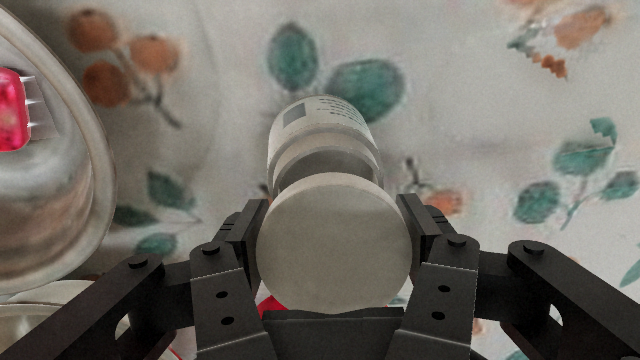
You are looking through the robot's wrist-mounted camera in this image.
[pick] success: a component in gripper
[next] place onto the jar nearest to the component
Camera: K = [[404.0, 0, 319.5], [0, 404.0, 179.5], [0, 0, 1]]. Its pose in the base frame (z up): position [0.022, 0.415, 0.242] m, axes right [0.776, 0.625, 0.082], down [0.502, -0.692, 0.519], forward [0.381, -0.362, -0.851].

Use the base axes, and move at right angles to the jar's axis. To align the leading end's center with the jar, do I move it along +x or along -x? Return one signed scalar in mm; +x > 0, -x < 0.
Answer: -4.0
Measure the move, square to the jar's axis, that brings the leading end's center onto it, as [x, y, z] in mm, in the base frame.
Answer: [-4.0, 5.3, 0.0]
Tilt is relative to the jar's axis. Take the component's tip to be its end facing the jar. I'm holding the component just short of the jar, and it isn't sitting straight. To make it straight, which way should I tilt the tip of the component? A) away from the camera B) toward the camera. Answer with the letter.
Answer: B
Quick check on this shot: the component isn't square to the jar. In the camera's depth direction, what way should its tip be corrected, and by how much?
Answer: Toward the camera, 13°
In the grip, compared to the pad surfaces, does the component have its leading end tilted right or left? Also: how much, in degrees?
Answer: 0°
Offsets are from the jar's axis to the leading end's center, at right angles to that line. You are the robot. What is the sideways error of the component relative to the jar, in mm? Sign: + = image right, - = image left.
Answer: -1.2 mm
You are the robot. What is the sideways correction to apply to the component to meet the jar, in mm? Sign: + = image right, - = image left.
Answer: +1.2 mm
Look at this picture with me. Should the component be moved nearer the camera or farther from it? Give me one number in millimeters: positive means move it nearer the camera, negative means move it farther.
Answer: +6.5 mm
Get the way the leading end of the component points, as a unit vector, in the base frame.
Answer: [0.22, -0.10, -0.97]
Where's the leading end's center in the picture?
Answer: [333, 240]
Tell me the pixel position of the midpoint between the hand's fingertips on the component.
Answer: [333, 222]
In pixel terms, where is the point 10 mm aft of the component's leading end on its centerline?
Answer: [333, 255]
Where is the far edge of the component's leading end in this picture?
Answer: [343, 301]
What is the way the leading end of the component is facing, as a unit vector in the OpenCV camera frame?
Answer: [0.03, -0.33, 0.94]
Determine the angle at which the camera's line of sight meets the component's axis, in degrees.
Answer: 28°
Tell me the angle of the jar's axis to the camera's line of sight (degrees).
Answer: 34°
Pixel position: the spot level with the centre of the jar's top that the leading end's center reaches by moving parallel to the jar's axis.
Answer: [328, 209]
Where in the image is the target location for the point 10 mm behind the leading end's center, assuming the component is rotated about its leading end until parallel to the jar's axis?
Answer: [336, 260]
